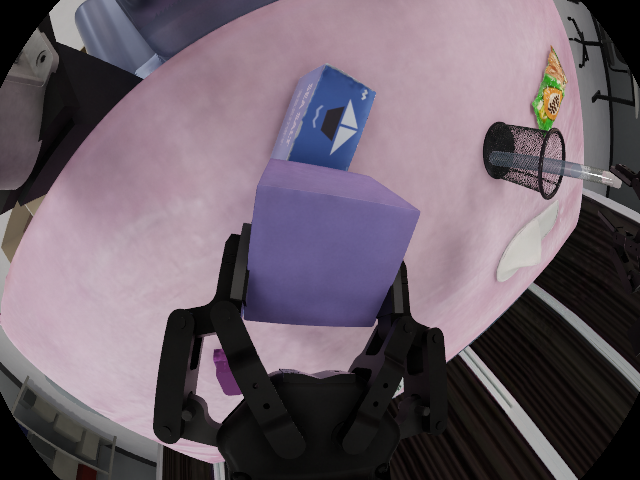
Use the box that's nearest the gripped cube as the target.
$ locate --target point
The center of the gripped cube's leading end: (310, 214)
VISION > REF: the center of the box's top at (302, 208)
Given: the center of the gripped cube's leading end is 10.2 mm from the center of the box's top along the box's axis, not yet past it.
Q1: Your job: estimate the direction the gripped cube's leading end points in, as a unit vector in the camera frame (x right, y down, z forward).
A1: [-0.13, -0.45, 0.88]
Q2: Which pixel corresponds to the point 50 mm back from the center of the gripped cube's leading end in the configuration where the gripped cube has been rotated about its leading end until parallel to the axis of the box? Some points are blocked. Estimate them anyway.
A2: (333, 245)
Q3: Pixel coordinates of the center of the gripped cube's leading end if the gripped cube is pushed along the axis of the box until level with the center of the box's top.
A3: (307, 210)
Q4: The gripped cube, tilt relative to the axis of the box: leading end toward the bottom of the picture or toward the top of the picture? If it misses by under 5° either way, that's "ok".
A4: ok
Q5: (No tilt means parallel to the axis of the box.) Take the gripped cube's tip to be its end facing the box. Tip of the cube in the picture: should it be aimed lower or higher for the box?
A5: lower
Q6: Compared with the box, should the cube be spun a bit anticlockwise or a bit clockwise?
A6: clockwise
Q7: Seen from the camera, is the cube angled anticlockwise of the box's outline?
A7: Yes
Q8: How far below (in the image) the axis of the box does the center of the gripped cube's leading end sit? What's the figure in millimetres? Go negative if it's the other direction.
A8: 1.9
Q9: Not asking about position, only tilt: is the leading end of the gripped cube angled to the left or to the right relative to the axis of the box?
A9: Right
